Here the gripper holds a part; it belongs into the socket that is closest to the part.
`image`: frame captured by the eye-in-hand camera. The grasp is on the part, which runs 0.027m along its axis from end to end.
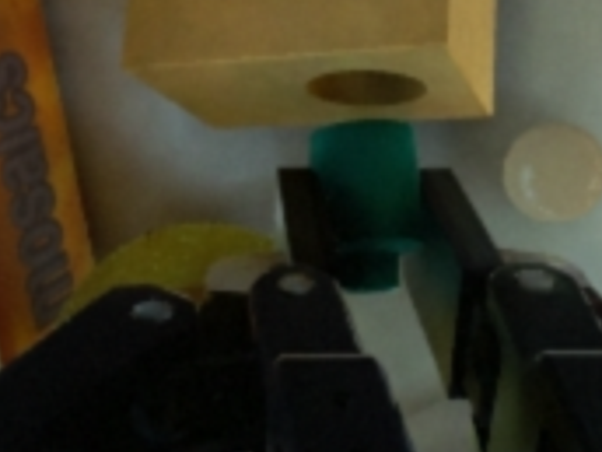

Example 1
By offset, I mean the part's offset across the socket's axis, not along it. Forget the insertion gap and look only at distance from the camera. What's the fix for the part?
Move it toward the camera.
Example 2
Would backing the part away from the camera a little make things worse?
Yes
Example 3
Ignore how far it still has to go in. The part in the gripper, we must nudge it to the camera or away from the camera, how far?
To the camera, 6.0 mm.
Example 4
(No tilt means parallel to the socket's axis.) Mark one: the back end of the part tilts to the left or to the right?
right
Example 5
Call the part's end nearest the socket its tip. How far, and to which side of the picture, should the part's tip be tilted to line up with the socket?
6° to the right
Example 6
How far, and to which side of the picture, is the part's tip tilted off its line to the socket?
6° to the left
